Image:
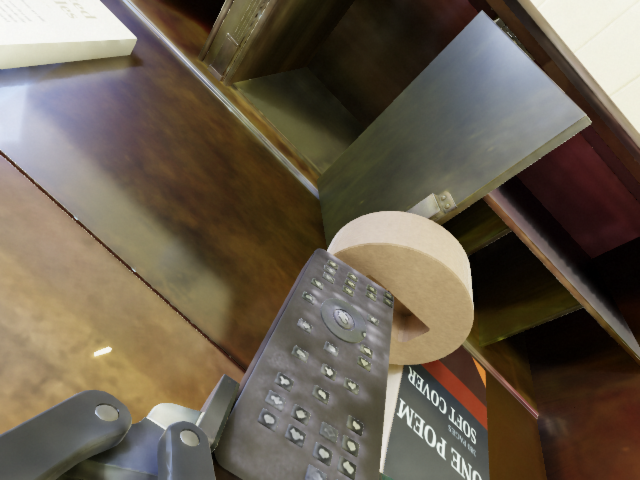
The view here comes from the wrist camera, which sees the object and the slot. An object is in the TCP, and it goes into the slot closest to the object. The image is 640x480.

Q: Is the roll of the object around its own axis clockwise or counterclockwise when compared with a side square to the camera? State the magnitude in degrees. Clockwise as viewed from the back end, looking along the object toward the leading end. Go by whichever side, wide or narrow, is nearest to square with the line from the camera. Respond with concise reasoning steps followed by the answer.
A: Across its leading end, its midline runs from (312, 258) to (382, 304)
Square to the camera, that would run from (307, 269) to (388, 294)
So it's rolled about 19° clockwise
Answer: Clockwise, 19°
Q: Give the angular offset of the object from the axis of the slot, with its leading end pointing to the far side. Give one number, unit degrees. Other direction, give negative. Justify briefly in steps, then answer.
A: If it were straight, the object would be seen about 42° from end-on
It's seen about 34° from end-on
Its back end leans 42 - 34 = 8° to the near side, so its leading end points to the far side
Answer: +8
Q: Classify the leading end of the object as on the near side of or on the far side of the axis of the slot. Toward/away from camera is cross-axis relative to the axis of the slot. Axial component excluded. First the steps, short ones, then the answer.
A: Leading end at (347, 281), slot at (386, 310)
Gap along the axis ≈ 18.1 mm
Pushed straight in, it lands at (353, 265)
Its miss has a component of 34.2 px to the near side
Scale that way ≈ 1.07 px/mm
Offset = 34.2 / 1.07 = 32.0 mm
Answer: Near side
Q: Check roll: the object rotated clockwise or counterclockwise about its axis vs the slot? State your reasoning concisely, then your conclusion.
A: Across its leading end, its midline runs from (312, 258) to (382, 304)
Matched to the slot, that would run from (317, 253) to (377, 308)
So it's rolled about 11° counterclockwise
Answer: Counterclockwise
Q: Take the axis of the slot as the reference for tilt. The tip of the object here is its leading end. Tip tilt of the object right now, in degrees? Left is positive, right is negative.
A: +3°
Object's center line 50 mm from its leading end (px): (331, 334)
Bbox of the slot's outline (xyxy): [342, 273, 431, 344]
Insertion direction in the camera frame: [0.30, -0.53, 0.80]
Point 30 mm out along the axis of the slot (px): (379, 342)
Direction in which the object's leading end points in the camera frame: [0.23, -0.44, 0.87]
